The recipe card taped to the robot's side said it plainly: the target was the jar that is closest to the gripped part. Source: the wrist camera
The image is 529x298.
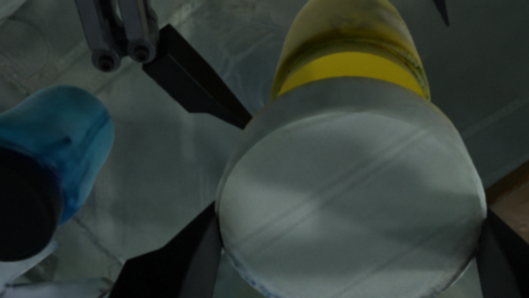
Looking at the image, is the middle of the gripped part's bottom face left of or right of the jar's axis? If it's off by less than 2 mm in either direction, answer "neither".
neither

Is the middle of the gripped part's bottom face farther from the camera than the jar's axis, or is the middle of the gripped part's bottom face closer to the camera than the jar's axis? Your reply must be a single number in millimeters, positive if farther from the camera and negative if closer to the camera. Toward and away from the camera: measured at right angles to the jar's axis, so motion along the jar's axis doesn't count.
-11.8

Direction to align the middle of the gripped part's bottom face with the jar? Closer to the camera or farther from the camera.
Farther

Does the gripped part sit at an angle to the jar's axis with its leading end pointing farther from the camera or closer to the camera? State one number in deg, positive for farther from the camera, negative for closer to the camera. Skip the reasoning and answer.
-4.6

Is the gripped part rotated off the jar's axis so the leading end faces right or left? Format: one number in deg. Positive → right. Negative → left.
0.7

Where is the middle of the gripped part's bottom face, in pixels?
(349, 187)

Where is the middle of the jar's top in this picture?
(350, 131)

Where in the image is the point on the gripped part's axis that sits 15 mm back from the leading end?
(348, 225)

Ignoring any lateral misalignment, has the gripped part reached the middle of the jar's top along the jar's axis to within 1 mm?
No

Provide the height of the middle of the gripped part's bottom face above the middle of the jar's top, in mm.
59.0 mm

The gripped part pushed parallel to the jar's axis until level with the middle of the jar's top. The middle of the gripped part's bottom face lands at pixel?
(348, 97)

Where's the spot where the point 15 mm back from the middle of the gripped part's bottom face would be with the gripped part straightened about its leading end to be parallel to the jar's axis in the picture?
(349, 220)
